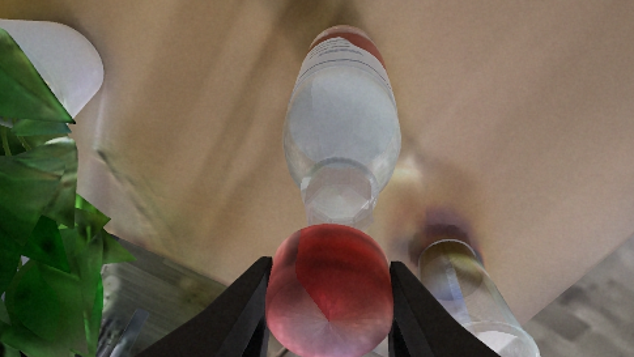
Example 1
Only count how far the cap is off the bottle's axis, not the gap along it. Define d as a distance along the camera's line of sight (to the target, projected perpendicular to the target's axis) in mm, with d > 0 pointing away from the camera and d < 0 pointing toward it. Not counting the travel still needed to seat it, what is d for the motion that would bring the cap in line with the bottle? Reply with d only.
10.9

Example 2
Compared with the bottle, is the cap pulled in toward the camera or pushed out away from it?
Pulled in

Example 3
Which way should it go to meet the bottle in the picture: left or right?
Right

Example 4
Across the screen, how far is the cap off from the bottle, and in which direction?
1.9 mm to the left

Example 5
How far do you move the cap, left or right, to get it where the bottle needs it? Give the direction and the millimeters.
1.9 mm right
